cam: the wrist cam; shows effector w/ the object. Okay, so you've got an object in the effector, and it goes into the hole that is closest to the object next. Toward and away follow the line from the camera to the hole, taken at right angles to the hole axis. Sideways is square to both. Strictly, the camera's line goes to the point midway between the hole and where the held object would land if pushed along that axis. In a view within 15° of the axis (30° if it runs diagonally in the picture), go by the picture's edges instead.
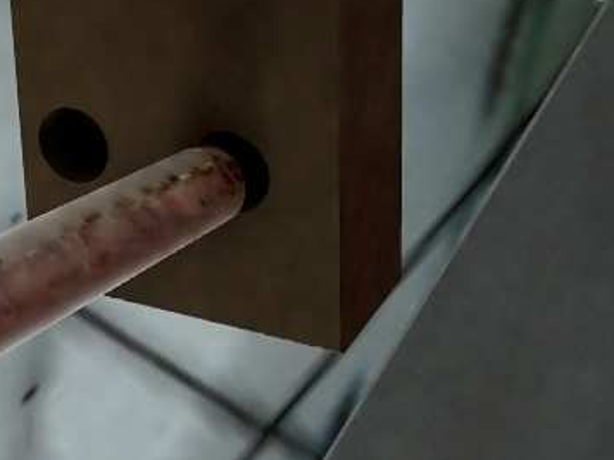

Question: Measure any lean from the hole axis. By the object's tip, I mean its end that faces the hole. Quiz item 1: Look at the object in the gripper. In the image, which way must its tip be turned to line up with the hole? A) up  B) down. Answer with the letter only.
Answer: A

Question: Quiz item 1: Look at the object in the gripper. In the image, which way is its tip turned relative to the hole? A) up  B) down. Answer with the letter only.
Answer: B

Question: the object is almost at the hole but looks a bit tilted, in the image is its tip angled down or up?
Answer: its tip is angled down.

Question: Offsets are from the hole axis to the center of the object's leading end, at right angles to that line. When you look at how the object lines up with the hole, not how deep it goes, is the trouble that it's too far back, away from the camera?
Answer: Yes

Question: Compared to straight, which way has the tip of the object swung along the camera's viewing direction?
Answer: Away from the camera

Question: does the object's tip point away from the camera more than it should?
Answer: yes

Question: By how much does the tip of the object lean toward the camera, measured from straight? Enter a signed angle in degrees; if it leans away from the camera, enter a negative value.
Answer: -8°
